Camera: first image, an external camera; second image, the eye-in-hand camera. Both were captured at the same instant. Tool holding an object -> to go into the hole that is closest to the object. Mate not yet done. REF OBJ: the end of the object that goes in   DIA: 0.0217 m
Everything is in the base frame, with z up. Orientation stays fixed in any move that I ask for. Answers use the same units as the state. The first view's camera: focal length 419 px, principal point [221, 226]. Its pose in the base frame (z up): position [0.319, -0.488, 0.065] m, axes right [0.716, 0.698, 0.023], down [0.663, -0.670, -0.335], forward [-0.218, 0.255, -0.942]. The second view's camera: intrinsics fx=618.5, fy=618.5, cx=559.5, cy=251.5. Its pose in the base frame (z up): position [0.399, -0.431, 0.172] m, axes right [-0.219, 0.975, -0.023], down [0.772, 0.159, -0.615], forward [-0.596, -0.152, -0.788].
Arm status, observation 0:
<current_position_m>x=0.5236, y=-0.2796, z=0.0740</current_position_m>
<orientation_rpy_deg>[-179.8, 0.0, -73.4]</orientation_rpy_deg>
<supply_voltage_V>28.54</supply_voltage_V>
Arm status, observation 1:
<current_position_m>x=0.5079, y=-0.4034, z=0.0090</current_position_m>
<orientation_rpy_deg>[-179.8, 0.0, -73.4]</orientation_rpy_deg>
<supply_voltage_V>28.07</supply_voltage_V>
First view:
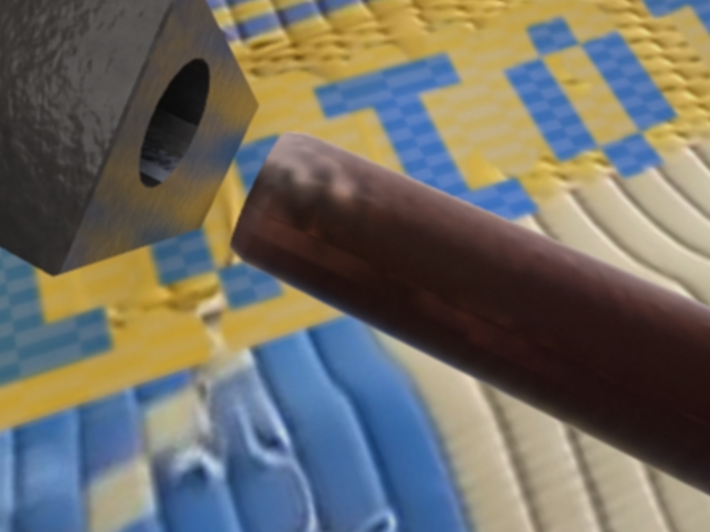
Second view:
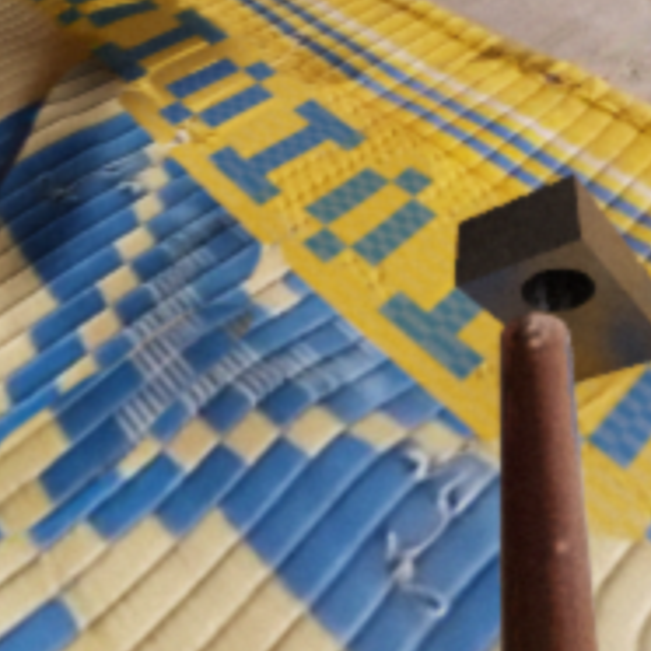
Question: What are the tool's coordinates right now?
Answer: x=0.5079, y=-0.4034, z=0.0090
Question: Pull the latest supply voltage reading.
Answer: 28.07 V
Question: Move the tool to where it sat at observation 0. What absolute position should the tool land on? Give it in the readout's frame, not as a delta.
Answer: x=0.5236, y=-0.2796, z=0.0740
